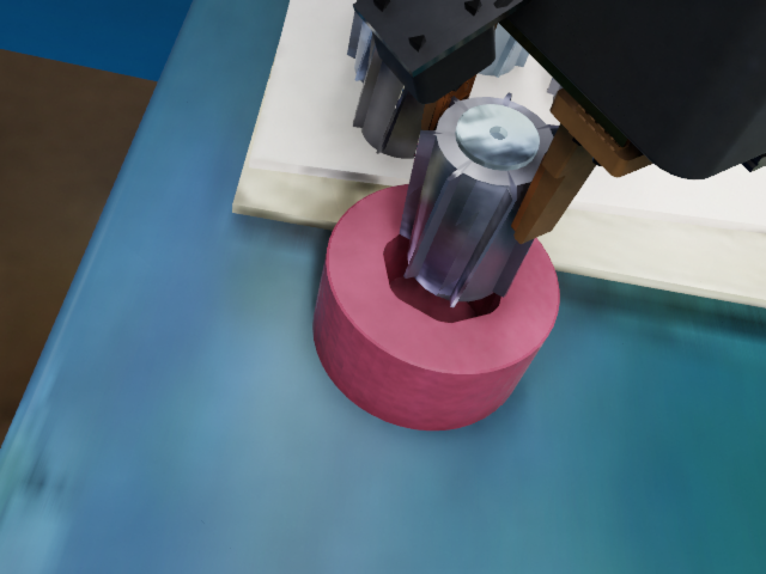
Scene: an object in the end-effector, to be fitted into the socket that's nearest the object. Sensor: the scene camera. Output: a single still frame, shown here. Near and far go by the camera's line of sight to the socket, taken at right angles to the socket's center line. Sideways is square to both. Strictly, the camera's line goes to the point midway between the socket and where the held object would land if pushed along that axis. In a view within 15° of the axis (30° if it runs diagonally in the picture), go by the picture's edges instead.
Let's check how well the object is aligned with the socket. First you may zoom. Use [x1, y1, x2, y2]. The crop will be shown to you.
[330, 70, 640, 380]
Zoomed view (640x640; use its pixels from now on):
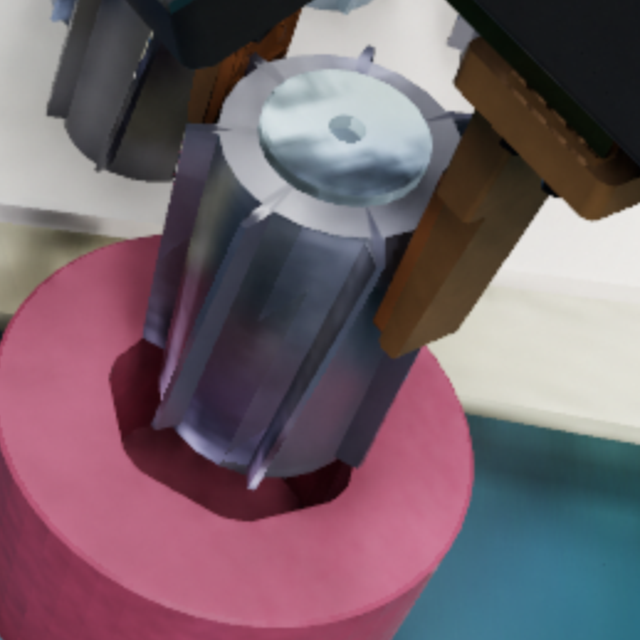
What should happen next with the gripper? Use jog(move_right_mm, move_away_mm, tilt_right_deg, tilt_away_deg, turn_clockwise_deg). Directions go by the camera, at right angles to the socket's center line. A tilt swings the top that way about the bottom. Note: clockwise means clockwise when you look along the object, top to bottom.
jog(-2.8, -4.9, 3, 4, 0)
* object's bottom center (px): [261, 390]
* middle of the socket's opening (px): [237, 411]
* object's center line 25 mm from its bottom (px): [288, 308]
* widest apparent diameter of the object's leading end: 208 px
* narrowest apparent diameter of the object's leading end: 163 px
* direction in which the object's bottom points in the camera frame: [-0.12, 0.56, 0.82]
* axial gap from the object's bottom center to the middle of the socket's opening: 2.5 mm
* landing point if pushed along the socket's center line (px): [258, 398]
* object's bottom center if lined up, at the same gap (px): [240, 403]
